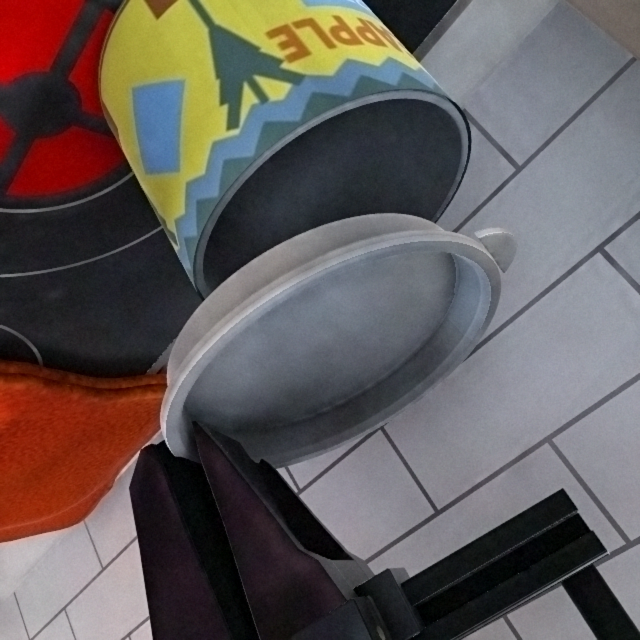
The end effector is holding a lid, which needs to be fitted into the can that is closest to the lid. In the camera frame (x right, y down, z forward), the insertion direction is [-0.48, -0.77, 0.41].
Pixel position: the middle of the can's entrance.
[339, 224]
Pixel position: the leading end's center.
[320, 333]
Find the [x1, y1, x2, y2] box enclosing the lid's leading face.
[167, 212, 457, 423]
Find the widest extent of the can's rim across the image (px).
298 px
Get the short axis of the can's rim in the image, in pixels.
156 px
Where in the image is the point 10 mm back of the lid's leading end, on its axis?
[344, 376]
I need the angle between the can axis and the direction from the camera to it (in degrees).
59°
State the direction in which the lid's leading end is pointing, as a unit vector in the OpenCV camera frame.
[-0.43, -0.74, 0.51]
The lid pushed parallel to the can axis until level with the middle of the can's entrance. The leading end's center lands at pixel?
[273, 257]
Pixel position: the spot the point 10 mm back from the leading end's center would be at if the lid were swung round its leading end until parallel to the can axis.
[347, 377]
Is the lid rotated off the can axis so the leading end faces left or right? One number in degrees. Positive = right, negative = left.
1
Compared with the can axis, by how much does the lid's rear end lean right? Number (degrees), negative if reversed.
-1
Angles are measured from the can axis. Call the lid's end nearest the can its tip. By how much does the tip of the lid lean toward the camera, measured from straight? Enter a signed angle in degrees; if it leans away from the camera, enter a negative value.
-7°
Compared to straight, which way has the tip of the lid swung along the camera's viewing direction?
Away from the camera
